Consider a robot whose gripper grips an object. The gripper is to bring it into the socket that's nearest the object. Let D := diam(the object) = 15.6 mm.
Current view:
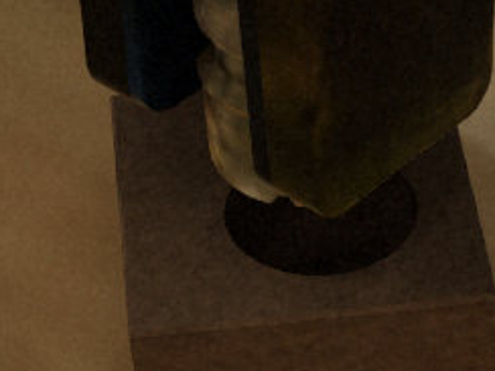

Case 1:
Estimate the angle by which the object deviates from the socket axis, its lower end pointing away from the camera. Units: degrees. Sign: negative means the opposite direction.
1
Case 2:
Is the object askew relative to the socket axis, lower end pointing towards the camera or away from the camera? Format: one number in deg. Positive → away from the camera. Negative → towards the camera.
1
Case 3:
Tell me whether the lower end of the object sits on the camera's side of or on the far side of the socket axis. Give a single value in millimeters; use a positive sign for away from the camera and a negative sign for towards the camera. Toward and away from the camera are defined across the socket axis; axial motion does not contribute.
-2
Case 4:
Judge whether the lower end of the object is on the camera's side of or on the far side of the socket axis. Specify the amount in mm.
Camera's side, 2 mm
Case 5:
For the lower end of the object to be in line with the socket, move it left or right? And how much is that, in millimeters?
Right, 1 mm
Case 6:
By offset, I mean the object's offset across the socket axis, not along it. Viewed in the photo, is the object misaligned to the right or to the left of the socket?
Left
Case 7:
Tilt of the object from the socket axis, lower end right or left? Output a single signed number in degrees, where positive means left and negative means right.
-1
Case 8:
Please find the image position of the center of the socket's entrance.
[321, 209]
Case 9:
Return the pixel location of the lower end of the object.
[304, 153]
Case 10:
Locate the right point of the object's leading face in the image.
[397, 146]
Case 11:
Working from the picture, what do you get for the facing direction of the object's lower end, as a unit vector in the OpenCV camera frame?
[0.03, 0.61, 0.80]
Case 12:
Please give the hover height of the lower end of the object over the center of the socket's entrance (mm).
8 mm
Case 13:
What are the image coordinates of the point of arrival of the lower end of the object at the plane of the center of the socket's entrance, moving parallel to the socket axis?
[309, 223]
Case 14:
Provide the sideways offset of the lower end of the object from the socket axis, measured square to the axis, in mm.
2 mm
